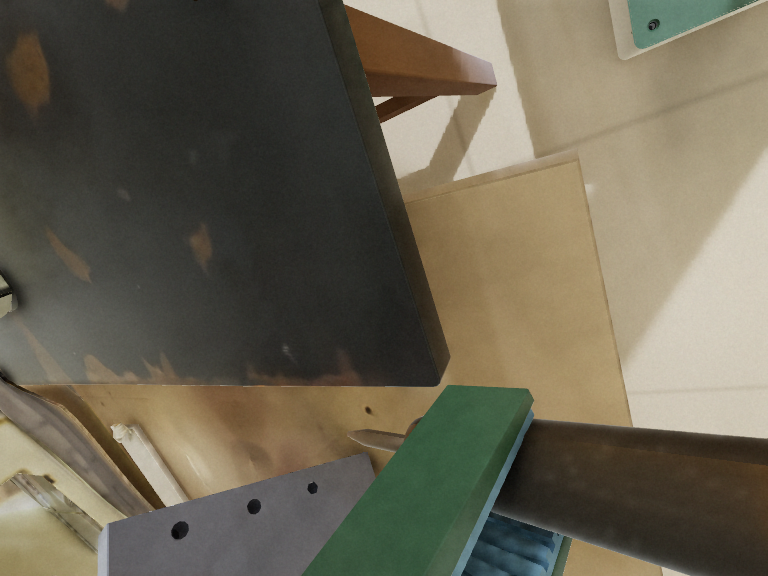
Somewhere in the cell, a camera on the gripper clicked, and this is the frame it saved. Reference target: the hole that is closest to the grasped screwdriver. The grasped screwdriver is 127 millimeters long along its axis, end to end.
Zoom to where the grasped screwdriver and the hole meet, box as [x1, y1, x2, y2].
[200, 330, 410, 540]
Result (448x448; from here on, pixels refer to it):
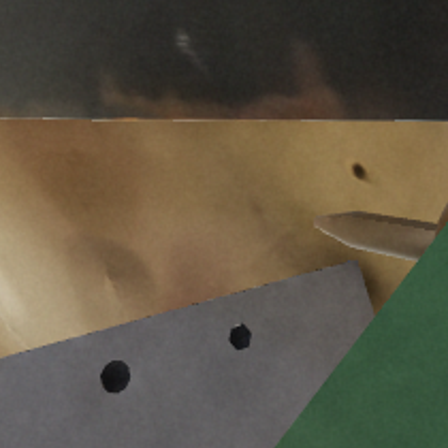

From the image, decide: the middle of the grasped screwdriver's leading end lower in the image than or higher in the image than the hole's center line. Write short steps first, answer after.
Leading end at [317, 221], hole at [115, 376]
Gap along the axis ≈ 93.5 mm
Pushed straight in, it lands at [119, 357]
Its miss has a component of 19.7 px up in the image
Scale that way ≈ 4.68 px/mm
Offset = 19.7 / 4.68 = 4.2 mm
So: higher

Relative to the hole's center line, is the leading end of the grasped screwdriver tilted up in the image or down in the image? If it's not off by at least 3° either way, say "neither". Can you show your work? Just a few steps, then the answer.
Leading end at [317, 221]
20 mm back along its center line: [389, 235]
If it were straight, that would be at [381, 178]
The difference has a component of 48.1 px down in the image
At about 6.02 px/mm, that's 48.1 / 6.02 = 8.0 mm
Its back end leans asin(8.0 / 20) = 24° that way, so its leading end points up in the image
So: up

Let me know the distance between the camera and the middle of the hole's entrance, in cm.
23.4 cm

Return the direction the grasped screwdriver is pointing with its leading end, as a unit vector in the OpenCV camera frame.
[-0.64, 0.18, 0.75]
